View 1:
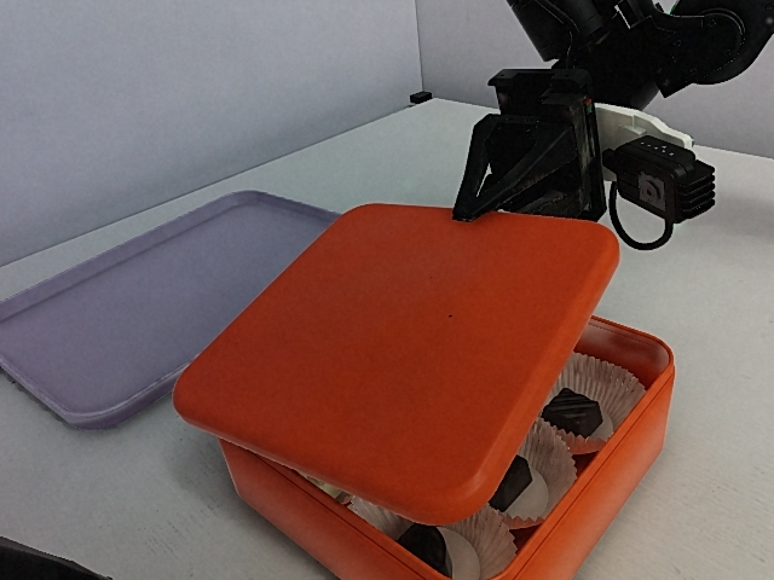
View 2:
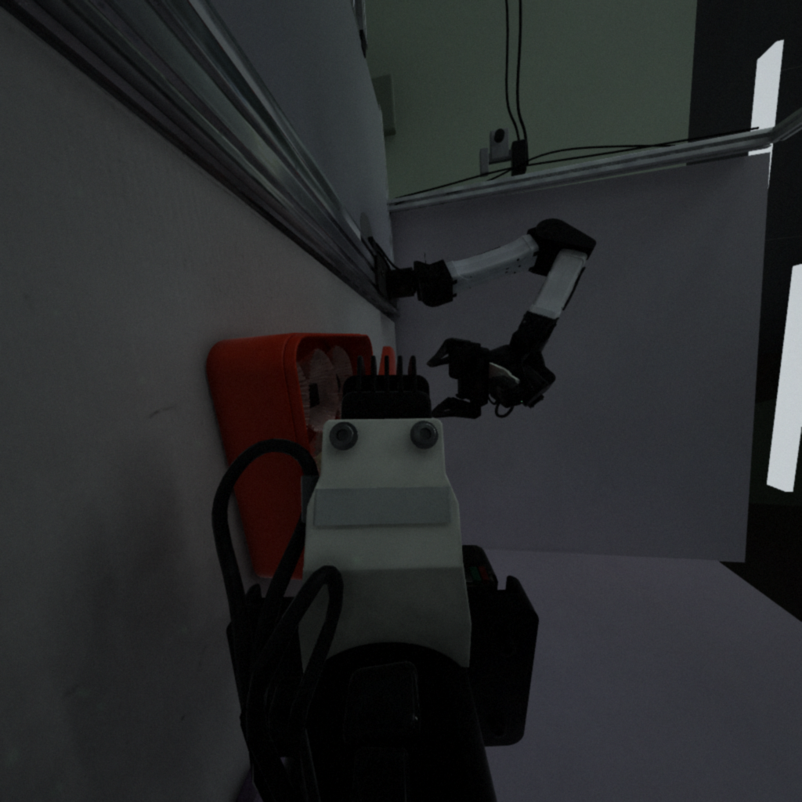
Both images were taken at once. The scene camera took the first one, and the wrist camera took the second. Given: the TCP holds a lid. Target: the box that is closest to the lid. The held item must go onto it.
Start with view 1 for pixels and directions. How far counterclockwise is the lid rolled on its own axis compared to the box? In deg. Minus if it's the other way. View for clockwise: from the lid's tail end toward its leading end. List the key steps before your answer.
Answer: Across its leading end, its midline runs from [284, 466] to [477, 222]
Matched to the box, that would run from [266, 456] to [495, 224]
So it's rolled about 8° counterclockwise
Final answer: 8
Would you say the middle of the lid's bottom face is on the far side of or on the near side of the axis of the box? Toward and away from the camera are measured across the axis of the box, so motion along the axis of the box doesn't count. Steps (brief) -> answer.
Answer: View 1: leading end at [396, 325], box at [438, 375]
View 2: leading end at [383, 454], box at [356, 431]
Let g be the gap along the axis, d the offset away from view 1's camera, and s the offset to the right in view 1
s ≈ -19.0 mm
In view 1 it looks 27.8 mm out along the axis: 0.77 g + 0.64 d + 0.02 s = 27.8
In view 2 it looks 25.6 mm out along the axis: 0.95 g - 0.15 d - 0.29 s = 25.6
Solving: g = 23.6 mm, d = 15.6 mm
Final answer: far side
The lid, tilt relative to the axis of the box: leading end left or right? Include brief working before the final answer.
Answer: Leading end at [396, 325]
10 mm back along its center line: [390, 310]
If it were straight, that would be at [394, 309]
The difference has a component of 3.5 px left
At about 1.94 px/mm, that's 3.5 / 1.94 = 1.8 mm
Its tail end leans asin(1.8 / 10) = 10° that way, so its leading end points right
Final answer: right
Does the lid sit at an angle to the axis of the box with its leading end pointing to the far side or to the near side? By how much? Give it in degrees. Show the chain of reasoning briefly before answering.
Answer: If it were straight, the lid would be seen about 55° from end-on
It's seen about 51° from end-on
Its tail end leans 55 - 51 = 4° to the near side, so its leading end points to the far side
Final answer: far side, 4°
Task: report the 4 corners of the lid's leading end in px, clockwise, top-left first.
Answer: [359, 211], [634, 236], [467, 545], [160, 412]
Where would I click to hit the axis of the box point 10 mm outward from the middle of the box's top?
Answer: [437, 360]
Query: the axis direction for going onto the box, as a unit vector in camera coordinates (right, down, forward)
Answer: [0.12, 0.84, 0.53]
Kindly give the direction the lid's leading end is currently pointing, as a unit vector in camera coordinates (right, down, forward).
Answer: [0.29, 0.76, 0.58]
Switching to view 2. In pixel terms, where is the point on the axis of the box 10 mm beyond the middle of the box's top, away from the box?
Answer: [366, 431]
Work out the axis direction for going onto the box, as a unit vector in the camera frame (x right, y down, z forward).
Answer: [-0.98, 0.05, 0.17]
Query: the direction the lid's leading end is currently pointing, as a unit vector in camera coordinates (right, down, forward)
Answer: [-1.00, 0.02, -0.03]
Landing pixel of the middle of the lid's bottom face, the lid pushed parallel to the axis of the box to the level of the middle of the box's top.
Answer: [360, 454]
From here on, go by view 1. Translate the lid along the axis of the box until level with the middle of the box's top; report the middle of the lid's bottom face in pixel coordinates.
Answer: [401, 360]
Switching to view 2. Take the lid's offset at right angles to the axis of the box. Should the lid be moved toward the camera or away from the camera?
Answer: toward the camera
